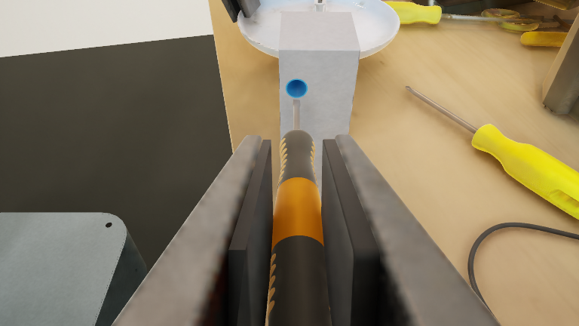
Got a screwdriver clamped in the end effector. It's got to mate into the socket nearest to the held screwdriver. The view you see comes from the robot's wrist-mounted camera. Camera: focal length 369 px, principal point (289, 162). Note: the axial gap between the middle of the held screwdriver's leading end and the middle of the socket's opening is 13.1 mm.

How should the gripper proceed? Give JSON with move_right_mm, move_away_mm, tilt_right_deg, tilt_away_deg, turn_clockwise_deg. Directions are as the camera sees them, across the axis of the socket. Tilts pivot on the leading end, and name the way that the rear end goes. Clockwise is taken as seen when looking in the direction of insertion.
{"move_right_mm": 0.0, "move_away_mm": 2.0, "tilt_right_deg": -1, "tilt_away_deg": 11, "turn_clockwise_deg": 0}

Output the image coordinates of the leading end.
(296, 100)

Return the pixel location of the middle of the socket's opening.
(296, 88)

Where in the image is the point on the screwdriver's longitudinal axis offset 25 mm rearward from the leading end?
(297, 124)

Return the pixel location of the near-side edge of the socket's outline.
(296, 79)

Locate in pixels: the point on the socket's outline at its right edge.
(306, 88)

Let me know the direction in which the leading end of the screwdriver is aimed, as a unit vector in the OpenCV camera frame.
[0.01, -0.53, 0.85]

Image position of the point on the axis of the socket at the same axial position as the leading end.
(296, 103)

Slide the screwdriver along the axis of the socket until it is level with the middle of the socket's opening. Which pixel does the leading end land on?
(296, 85)

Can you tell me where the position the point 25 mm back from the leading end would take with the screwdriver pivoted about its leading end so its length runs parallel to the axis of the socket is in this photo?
(296, 134)
